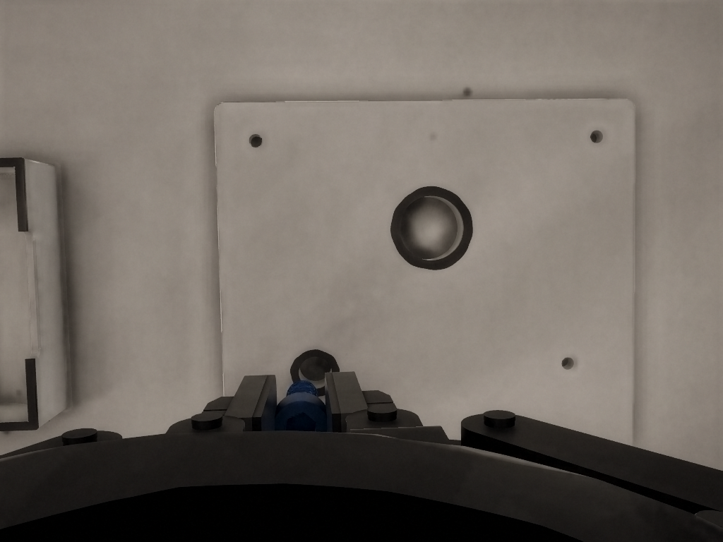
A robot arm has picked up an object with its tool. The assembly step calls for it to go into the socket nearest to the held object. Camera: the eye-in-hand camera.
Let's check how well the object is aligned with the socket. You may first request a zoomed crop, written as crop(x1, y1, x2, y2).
crop(250, 330, 370, 450)
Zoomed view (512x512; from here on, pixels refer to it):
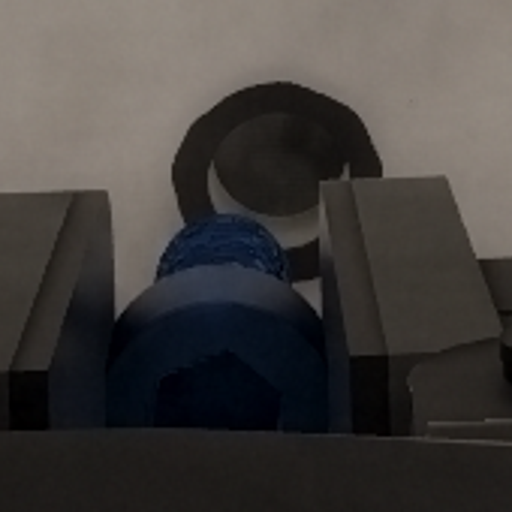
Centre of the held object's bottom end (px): (224, 279)
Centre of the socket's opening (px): (278, 182)
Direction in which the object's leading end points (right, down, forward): [-0.08, -0.07, 0.99]

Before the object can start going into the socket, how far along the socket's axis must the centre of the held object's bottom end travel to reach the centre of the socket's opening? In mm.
Unclear when looking along the axis: roughly 0 to 15 mm. A look from the side would settle it.
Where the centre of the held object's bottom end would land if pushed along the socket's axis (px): (225, 260)
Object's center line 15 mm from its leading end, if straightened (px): (217, 346)
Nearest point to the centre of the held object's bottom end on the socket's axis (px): (278, 199)

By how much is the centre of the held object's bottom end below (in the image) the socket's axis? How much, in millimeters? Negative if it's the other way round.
4.8

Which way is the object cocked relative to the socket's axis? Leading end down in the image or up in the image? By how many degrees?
Up, 0.5°

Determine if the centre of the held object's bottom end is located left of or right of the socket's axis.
Left

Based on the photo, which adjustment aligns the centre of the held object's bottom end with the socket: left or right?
Right
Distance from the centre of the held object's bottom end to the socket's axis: 5.9 mm
